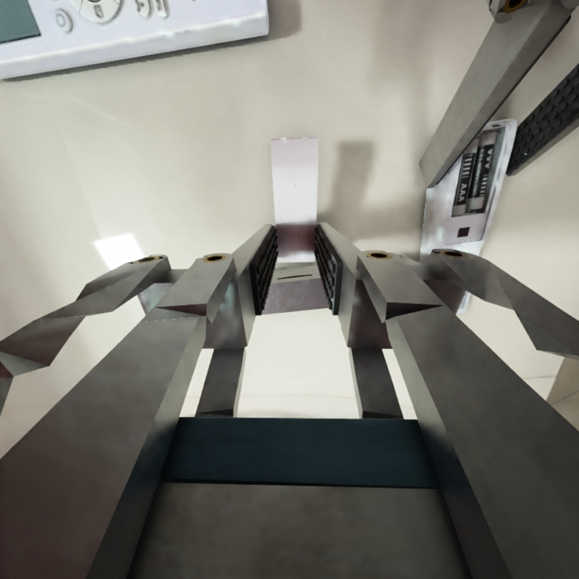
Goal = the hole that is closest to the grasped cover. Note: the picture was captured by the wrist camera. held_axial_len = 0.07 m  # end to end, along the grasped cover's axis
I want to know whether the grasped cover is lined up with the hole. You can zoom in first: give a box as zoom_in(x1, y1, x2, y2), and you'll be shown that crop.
zoom_in(170, 100, 420, 350)
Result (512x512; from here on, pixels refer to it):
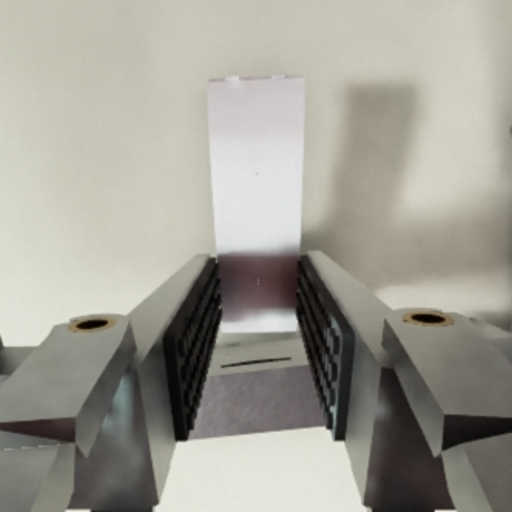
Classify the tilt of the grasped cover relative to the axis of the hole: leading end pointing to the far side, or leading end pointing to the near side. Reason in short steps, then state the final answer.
If it were straight, the grasped cover would be seen about 77° from end-on
It's seen about 69° from end-on
Its rear end leans 77 - 69 = 8° to the near side, so its leading end points to the far side
Answer: Far side
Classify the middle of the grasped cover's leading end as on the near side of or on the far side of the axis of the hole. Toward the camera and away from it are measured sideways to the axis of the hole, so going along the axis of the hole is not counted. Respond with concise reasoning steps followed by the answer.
Leading end at (259, 331), hole at (255, 362)
Gap along the axis ≈ 12.7 mm
Pushed straight in, it lands at (263, 366)
Its miss has a component of 5.5 px to the near side
Scale that way ≈ 0.86 px/mm
Offset = 5.5 / 0.86 = 6.4 mm
Answer: Near side
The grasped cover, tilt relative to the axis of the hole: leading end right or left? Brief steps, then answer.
Leading end at (259, 331)
50 mm back along its center line: (256, 162)
If it were straight, that would be at (237, 166)
The difference has a component of 18.3 px right
At about 3.47 px/mm, that's 18.3 / 3.47 = 5.3 mm
Its rear end leans asin(5.3 / 50) = 6° that way, so its leading end points left
Answer: Left
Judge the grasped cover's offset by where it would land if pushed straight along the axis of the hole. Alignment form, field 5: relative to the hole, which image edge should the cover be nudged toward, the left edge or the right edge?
Left edge
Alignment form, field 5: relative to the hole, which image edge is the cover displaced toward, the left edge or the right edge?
Right edge
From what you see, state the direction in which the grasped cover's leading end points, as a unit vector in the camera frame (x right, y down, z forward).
[0.03, 0.88, 0.48]
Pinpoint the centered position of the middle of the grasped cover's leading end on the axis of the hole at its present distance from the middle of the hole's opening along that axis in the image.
(250, 327)
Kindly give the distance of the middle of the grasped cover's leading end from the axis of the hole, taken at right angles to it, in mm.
7.0
